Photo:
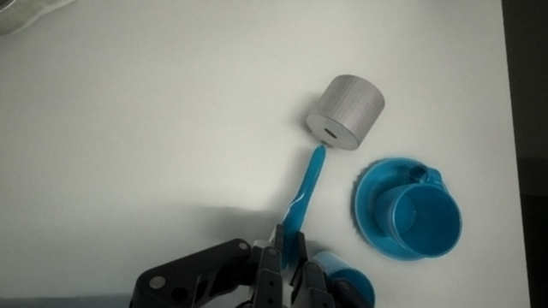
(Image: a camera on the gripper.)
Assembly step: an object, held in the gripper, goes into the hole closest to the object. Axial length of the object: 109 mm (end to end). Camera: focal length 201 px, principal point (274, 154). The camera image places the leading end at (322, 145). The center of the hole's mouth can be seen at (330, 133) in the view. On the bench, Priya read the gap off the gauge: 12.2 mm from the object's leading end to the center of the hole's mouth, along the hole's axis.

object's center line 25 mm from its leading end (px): (313, 171)
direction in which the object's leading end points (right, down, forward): [0.38, -0.91, 0.18]
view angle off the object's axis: 73°
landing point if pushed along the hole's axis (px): (330, 135)

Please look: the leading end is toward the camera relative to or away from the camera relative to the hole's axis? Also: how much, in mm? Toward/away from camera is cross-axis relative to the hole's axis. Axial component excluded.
Unclear from this view: somewhere between 1 mm away and 11 mm away. A closer look or another angle would help.

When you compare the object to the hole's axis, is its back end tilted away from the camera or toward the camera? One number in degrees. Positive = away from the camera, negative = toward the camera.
0

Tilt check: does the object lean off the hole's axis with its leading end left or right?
left

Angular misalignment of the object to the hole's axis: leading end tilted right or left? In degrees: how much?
left, 13°
